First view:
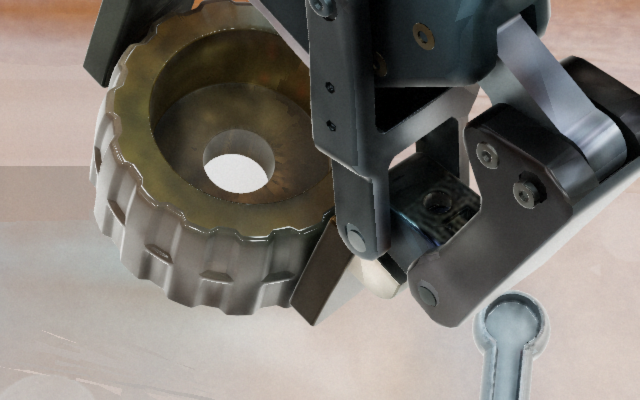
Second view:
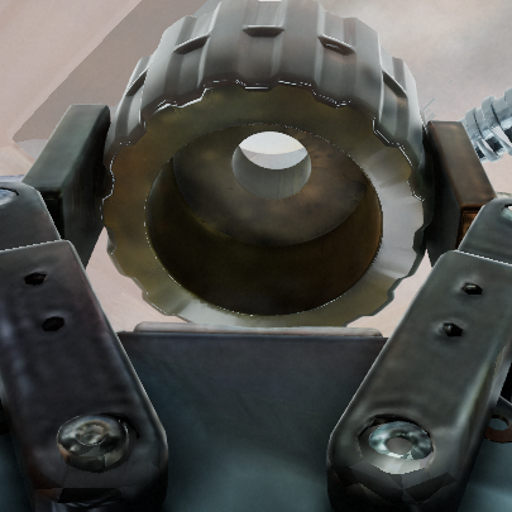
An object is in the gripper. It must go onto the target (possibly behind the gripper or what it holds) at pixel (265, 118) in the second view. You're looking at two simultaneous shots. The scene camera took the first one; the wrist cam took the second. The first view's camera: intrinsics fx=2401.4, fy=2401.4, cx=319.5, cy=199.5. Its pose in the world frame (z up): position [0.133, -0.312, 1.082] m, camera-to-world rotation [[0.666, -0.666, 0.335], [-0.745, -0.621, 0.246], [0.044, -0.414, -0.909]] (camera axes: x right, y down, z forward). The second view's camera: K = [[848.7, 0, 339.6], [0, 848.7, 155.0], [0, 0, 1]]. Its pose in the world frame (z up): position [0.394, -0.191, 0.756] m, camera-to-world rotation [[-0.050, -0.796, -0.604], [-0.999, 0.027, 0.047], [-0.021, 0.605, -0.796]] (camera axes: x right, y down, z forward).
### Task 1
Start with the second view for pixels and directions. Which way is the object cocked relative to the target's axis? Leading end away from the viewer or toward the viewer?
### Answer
away

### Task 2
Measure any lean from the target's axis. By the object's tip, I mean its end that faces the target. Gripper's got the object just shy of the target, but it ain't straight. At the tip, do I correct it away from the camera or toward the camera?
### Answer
Toward

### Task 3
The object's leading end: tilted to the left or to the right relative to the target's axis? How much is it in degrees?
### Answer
0°
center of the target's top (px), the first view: [225, 189]
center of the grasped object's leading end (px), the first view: [233, 187]
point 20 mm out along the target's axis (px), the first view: [226, 149]
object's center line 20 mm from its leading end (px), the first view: [243, 142]
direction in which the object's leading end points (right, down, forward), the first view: [-0.13, 0.46, 0.88]
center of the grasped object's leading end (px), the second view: [275, 135]
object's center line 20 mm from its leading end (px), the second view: [268, 189]
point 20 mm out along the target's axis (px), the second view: [255, 178]
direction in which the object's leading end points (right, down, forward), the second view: [0.00, -0.52, 0.85]
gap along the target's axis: 5.6 mm
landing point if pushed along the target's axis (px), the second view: [277, 119]
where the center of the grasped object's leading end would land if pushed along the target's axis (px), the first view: [232, 198]
